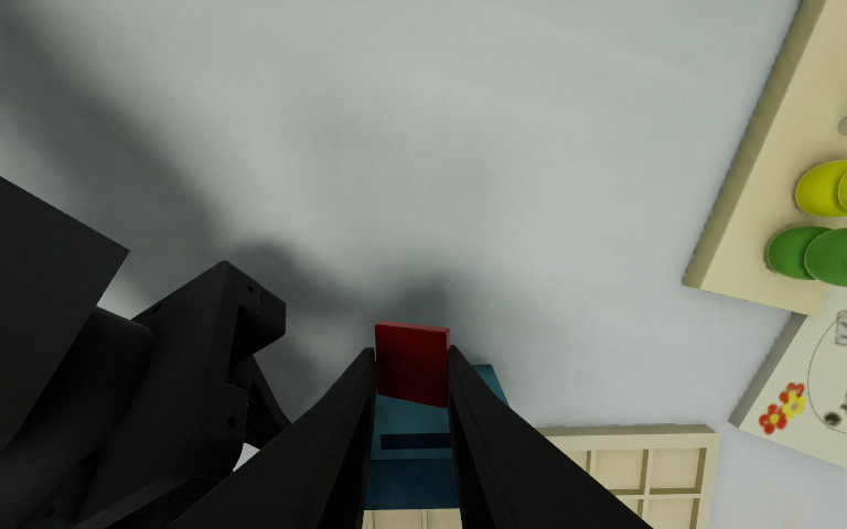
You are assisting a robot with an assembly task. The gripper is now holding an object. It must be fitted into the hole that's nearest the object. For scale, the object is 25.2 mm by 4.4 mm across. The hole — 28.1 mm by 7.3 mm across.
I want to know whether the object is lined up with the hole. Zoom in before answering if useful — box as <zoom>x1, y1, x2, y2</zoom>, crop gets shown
<zoom>280, 319, 490, 529</zoom>
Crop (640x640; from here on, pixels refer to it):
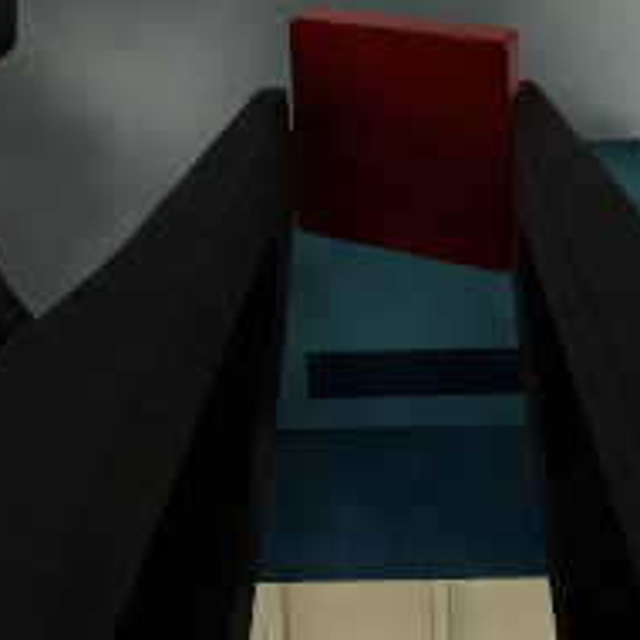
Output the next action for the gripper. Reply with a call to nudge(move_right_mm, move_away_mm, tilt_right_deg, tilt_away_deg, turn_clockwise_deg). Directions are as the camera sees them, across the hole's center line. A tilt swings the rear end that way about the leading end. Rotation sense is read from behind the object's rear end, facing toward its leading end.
nudge(1.6, 0.3, -1, -2, -21)
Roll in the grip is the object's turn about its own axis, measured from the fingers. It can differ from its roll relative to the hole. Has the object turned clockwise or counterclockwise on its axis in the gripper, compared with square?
Clockwise
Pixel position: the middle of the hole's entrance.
(425, 372)
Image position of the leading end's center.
(405, 244)
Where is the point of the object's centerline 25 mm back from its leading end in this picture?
(399, 25)
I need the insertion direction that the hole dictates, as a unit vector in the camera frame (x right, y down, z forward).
[0.03, 0.99, 0.16]
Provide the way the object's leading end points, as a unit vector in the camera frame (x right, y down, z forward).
[0.02, 0.99, 0.13]
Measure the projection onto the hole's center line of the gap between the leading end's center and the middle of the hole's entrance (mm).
16.1 mm
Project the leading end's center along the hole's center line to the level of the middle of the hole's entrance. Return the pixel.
(411, 374)
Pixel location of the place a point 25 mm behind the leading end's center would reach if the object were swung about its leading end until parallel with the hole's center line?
(397, 27)
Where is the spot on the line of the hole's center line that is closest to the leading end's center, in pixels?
(420, 241)
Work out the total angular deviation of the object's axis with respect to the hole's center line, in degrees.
2 degrees
